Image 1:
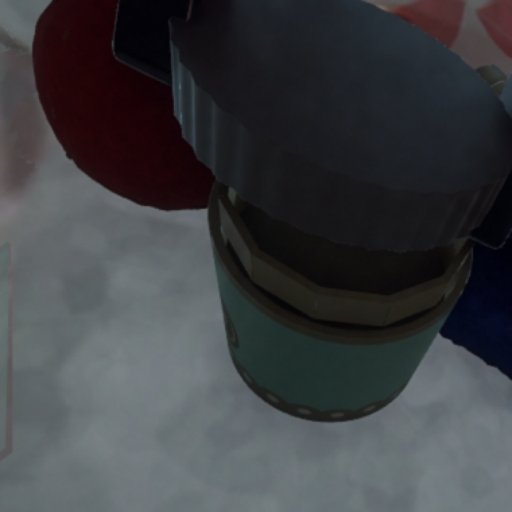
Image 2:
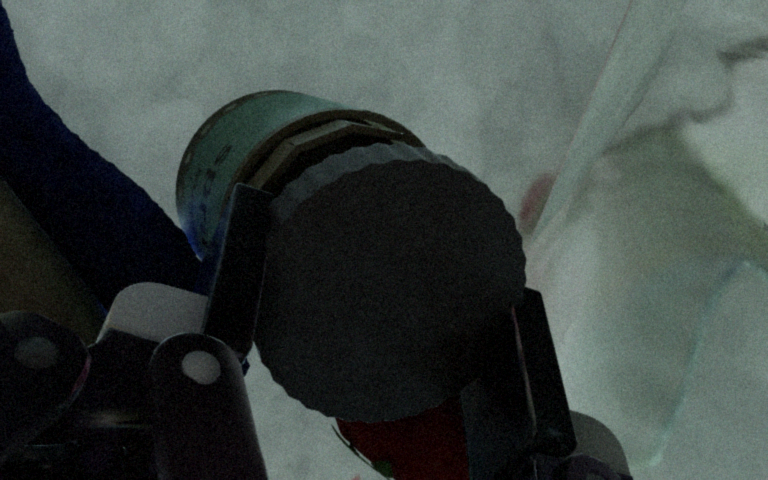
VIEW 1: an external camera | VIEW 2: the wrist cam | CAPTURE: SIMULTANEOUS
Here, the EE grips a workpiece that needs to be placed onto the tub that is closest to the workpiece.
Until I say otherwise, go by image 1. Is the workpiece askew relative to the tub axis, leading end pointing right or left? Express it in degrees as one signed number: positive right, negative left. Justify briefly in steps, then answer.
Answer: Leading end at (350, 138)
10 mm back along its center line: (366, 74)
If it were straight, that would be at (360, 79)
The difference has a component of 4.6 px right
At about 7.49 px/mm, that's 4.6 / 7.49 = 0.6 mm
Its tail end leans asin(0.6 / 10) = 3° that way, so its leading end points left
So: -3
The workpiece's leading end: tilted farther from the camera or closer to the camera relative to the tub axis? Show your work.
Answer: If it were straight, the workpiece would be seen about 49° from end-on
It's seen about 59° from end-on
Its tail end leans 59 - 49 = 10° farther from the camera, so its leading end points closer to the camera
So: Closer
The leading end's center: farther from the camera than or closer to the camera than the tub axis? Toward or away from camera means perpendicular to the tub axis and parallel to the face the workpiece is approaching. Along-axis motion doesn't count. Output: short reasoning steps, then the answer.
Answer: Image 1: leading end at (350, 138), tub at (357, 193)
Image 2: leading end at (377, 275), tub at (357, 240)
Let g be the gap along the axis, d the offset away from image 1's camera, and s the offset to the right in image 1
s ≈ -2.6 mm
In image 1 it looks 7.7 mm out along the axis: 0.7 g + 0.71 d + 0.01 s = 7.7
In image 2 it looks 3.4 mm across the axis (down is positive): 0.97 d + 0.25 s = 3.4
Solving: g = 6.8 mm, d = 4.2 mm
So: Farther
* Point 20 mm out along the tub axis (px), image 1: (380, 83)
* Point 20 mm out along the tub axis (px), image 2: (404, 269)
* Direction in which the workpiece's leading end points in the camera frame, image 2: [-0.30, -0.37, 0.88]
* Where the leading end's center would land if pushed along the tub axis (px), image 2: (362, 265)
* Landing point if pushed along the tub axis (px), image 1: (345, 171)
